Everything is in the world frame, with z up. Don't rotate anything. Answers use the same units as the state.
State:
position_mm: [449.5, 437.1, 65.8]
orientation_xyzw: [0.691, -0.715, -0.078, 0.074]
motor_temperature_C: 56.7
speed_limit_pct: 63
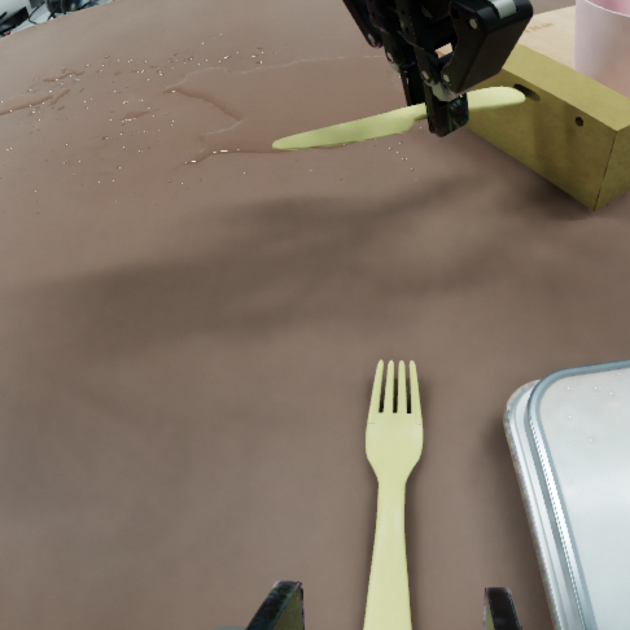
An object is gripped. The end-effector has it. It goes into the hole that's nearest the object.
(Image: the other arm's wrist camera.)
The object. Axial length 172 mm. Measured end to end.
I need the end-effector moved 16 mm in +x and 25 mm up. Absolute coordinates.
[465.5, 437.1, 90.8]
